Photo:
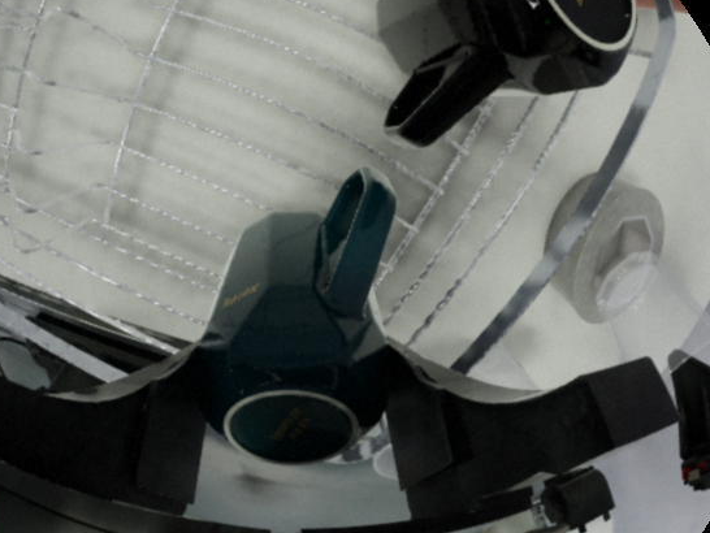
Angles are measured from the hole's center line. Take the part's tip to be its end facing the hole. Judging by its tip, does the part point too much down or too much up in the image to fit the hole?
up
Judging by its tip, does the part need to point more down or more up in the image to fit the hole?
down
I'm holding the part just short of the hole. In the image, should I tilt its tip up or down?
Down
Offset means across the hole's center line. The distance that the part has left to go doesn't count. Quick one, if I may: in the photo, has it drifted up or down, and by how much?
Down, 13.2 mm
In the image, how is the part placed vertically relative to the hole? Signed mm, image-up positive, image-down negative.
-13.2 mm
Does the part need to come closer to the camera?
No.
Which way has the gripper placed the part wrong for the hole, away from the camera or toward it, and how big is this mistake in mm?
Toward the camera, 9.2 mm.
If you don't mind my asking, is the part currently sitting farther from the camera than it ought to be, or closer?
closer
